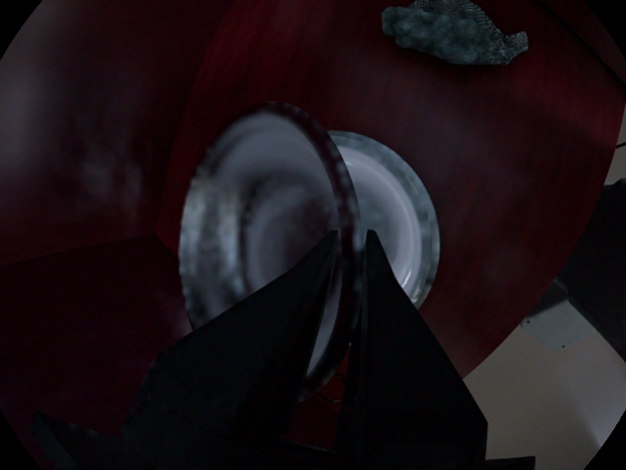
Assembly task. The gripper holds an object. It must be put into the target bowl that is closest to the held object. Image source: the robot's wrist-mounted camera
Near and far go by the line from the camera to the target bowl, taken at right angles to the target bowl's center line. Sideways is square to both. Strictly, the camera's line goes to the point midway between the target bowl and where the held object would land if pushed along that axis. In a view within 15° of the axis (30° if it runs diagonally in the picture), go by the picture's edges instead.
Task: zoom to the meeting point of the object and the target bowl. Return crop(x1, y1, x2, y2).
crop(220, 130, 530, 440)
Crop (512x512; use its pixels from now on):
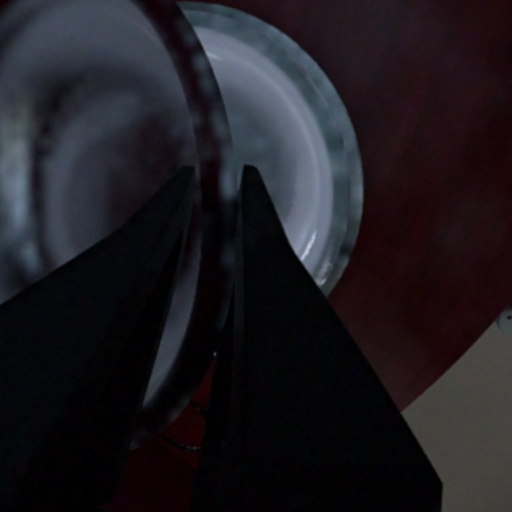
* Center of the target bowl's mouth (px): (162,192)
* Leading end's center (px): (106,204)
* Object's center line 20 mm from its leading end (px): (68,205)
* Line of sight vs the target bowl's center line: 28°
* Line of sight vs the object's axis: 48°
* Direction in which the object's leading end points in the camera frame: [0.66, 0.03, 0.75]
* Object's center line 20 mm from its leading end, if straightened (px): (77,215)
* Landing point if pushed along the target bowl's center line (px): (147,188)
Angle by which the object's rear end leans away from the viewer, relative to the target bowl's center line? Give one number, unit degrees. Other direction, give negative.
+10
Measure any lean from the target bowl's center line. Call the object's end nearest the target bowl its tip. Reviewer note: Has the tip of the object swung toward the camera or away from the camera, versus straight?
The tip has swung 10° toward the camera.
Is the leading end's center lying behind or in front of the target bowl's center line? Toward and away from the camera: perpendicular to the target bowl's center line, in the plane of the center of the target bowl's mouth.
Behind
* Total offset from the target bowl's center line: 8.0 mm
